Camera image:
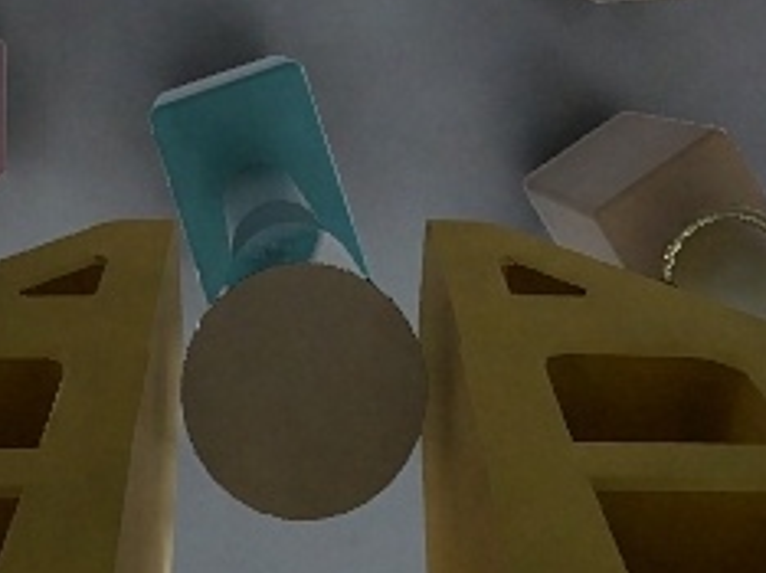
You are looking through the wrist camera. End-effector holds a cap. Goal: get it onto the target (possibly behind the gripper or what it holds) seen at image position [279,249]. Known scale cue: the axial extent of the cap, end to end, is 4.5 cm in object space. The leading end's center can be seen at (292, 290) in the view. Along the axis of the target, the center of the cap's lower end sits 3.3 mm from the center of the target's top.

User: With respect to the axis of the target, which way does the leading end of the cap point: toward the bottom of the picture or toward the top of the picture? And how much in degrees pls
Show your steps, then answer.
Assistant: Leading end at (292, 290)
30 mm back along its center line: (299, 346)
If it were straight, that would be at (324, 374)
The difference has a component of 28.2 px toward the top of the picture
At about 14.6 px/mm, that's 28.2 / 14.6 = 1.9 mm
Its back end leans asin(1.9 / 30) = 4° that way, so its leading end points toward the bottom of the picture
Answer: down, 4°
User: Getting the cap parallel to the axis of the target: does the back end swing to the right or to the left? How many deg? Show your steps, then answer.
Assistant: Leading end at (292, 290)
30 mm back along its center line: (299, 346)
If it were straight, that would be at (324, 374)
The difference has a component of 25.3 px to the left
At about 14.11 px/mm, that's 25.3 / 14.11 = 1.8 mm
Its back end leans asin(1.8 / 30) = 3° that way, so its leading end points to the right
Answer: right, 3°
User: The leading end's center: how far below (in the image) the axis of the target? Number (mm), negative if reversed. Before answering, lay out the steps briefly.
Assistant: Leading end at (292, 290), target at (279, 249)
Gap along the axis ≈ 3.3 mm
Pushed straight on, it lands at (290, 283)
Its miss has a component of 34.9 px toward the bottom of the picture
Scale that way ≈ 10.61 px/mm
Offset = 34.9 / 10.61 = 3.3 mm
Answer: 3.3
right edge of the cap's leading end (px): (359, 289)
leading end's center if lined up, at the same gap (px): (282, 254)
